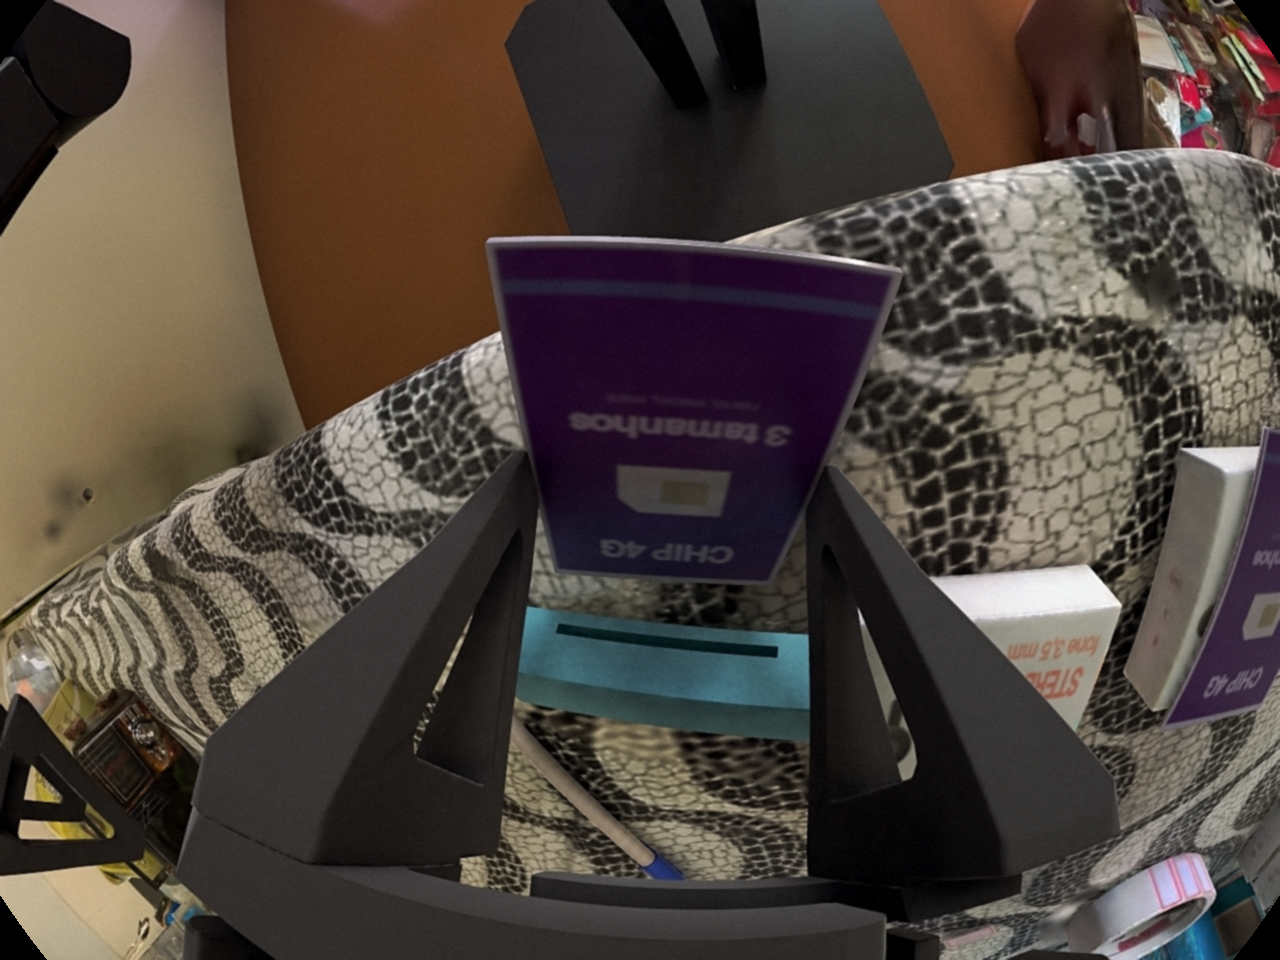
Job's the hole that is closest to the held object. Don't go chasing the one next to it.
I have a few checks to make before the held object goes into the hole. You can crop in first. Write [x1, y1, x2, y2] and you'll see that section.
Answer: [390, 50, 1070, 730]
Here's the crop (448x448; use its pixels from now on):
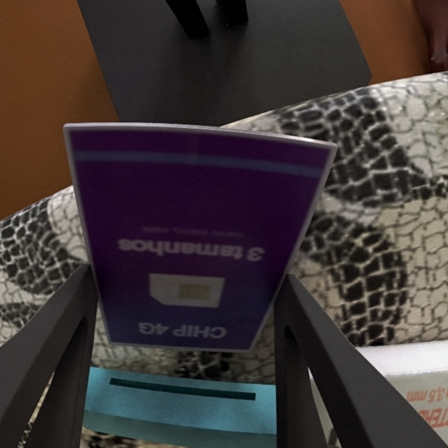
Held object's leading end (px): (180, 347)
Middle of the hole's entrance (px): (179, 390)
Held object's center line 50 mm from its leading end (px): (189, 264)
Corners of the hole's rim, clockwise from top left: (111, 377), (255, 392), (255, 400), (108, 384)
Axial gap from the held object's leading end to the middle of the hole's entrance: 6.4 mm
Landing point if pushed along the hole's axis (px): (182, 356)
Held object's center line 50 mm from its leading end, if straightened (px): (158, 249)
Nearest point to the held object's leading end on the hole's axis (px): (177, 382)
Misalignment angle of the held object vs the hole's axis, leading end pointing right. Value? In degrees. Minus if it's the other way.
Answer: -9
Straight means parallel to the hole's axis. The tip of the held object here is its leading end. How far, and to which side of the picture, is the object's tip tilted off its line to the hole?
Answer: 9° to the left
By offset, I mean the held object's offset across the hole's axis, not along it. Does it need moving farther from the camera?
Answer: No.
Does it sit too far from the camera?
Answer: Yes.
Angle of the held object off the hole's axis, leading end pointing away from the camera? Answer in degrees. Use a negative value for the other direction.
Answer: 10
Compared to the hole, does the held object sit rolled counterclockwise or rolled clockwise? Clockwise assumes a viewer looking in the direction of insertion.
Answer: Counterclockwise
